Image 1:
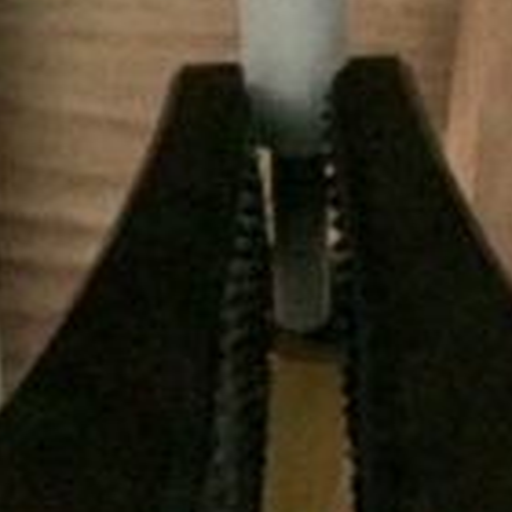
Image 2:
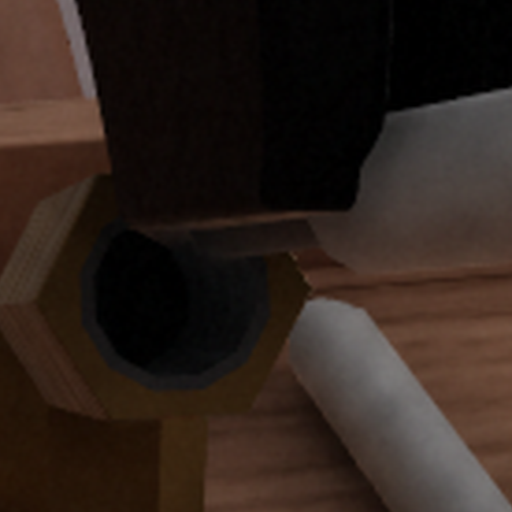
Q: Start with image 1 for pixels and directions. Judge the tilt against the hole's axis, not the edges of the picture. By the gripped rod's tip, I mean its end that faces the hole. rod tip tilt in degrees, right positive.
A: 12
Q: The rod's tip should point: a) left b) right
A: a
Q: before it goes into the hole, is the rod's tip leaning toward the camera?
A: no
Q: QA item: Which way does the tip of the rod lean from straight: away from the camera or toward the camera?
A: The tip leans 3° away from the camera.
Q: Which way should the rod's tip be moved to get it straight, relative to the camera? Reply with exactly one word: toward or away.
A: toward
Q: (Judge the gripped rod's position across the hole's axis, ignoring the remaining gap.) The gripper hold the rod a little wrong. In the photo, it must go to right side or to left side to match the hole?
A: Right side
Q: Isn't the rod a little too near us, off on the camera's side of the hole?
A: Yes
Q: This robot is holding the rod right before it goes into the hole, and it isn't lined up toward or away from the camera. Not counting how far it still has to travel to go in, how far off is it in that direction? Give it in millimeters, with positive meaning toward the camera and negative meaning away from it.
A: +5 mm
